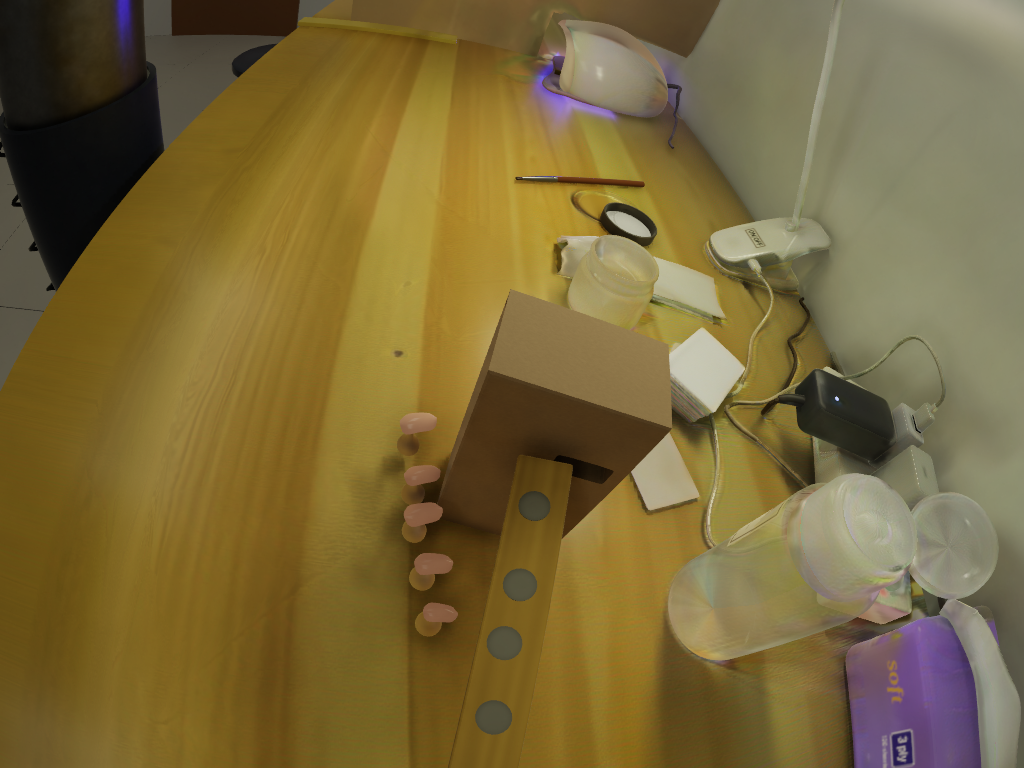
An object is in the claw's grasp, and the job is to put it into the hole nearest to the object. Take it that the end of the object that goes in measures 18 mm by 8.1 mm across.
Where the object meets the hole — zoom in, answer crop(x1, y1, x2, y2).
crop(370, 340, 720, 690)
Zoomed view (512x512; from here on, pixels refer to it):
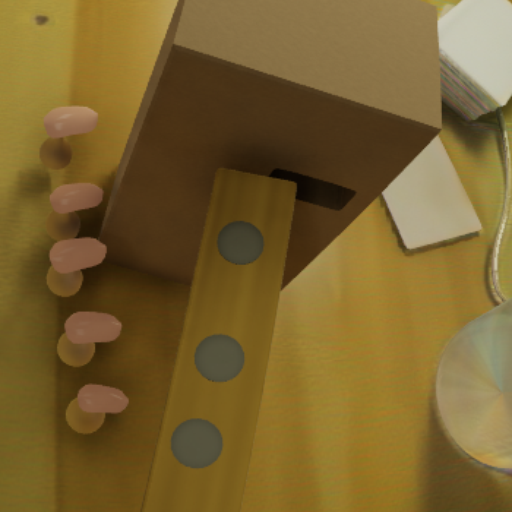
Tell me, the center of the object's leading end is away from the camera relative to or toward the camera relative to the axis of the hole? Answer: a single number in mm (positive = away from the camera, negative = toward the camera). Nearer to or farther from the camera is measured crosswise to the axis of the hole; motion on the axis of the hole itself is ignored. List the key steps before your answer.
Leading end at (255, 181), hole at (308, 190)
Gap along the axis ≈ 5.2 mm
Pushed straight in, it lands at (258, 161)
Its miss has a component of 21.8 px toward the camera
Scale that way ≈ 2.29 px/mm
Offset = 21.8 / 2.29 = 9.5 mm
So: -9.5
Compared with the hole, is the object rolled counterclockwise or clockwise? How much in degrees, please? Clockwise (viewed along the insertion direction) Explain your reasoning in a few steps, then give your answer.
Across its leading end, its midline runs from (216, 173) to (295, 188)
Matched to the hole, that would run from (217, 169) to (293, 192)
So it's rolled about 12° counterclockwise
So: counterclockwise, 12°
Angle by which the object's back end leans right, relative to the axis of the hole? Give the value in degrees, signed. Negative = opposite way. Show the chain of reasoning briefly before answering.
Leading end at (255, 181)
50 mm back along its center line: (212, 401)
If it were straight, that would be at (219, 398)
The difference has a component of 6.7 px left
At about 5.19 px/mm, that's 6.7 / 5.19 = 1.3 mm
Its back end leans asin(1.3 / 50) = 1° that way, so its leading end points right
So: -1
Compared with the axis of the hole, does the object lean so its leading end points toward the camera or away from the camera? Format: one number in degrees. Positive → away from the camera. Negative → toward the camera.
-4
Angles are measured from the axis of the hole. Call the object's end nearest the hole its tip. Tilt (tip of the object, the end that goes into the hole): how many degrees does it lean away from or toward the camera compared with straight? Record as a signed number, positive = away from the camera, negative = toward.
-4°
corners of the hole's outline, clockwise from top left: (275, 166), (359, 190), (339, 211), (259, 188)
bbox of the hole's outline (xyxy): [259, 166, 359, 211]
